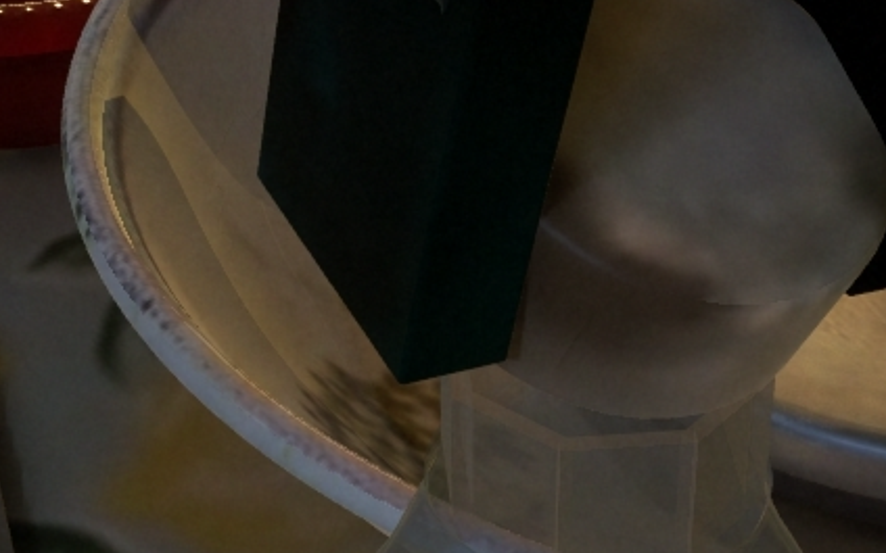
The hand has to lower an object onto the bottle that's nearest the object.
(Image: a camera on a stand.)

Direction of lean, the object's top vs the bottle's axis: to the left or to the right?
right
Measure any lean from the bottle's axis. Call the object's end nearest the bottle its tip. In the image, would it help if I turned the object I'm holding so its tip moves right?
Yes
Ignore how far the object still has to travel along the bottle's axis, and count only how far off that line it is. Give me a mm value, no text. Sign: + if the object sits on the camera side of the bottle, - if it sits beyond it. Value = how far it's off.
3
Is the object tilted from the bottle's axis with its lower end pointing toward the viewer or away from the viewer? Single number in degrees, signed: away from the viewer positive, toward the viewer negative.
19
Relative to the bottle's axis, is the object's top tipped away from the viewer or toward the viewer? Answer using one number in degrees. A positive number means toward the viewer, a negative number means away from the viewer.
19
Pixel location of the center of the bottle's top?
[604, 347]
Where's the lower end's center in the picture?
[602, 236]
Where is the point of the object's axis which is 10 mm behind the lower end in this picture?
[659, 144]
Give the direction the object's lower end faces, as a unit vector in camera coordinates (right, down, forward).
[-0.34, 0.53, 0.77]
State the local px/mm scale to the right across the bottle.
14.9
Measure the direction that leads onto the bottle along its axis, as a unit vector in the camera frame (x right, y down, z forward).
[-0.03, 0.81, 0.58]
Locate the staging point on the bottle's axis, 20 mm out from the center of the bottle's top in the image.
[614, 89]
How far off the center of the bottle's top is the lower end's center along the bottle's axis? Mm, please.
11 mm
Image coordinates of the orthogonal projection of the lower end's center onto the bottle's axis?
[609, 214]
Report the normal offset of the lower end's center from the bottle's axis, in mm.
3
